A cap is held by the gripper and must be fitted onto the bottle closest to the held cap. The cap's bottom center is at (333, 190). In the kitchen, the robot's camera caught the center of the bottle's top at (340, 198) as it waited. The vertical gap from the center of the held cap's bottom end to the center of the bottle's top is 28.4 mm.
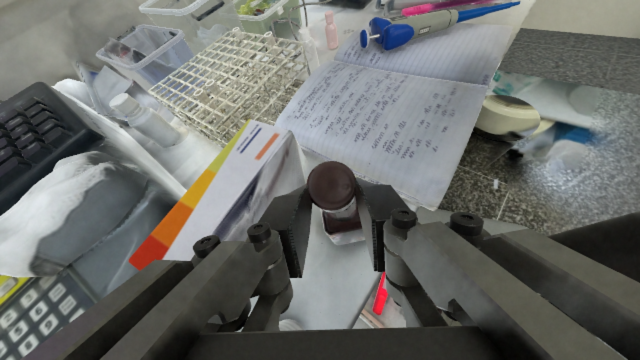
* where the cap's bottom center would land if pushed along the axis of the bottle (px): (338, 206)

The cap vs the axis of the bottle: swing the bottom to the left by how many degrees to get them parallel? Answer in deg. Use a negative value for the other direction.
-0.3

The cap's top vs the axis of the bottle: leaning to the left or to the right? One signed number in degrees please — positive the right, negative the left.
0.3

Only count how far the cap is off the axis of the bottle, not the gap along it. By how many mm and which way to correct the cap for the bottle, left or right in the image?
3.1 mm right

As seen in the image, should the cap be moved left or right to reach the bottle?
Right
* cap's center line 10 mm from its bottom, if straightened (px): (330, 182)
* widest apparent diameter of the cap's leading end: 45 px
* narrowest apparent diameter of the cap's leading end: 44 px

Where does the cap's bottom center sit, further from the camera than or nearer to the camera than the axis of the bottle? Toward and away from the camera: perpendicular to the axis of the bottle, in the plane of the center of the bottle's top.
nearer
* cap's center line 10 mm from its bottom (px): (332, 186)

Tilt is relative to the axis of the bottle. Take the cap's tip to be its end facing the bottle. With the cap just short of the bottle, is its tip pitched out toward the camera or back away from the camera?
Back away from the camera

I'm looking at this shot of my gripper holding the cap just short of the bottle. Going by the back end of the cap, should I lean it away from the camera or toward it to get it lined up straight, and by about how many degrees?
Away from the camera, 14.6°
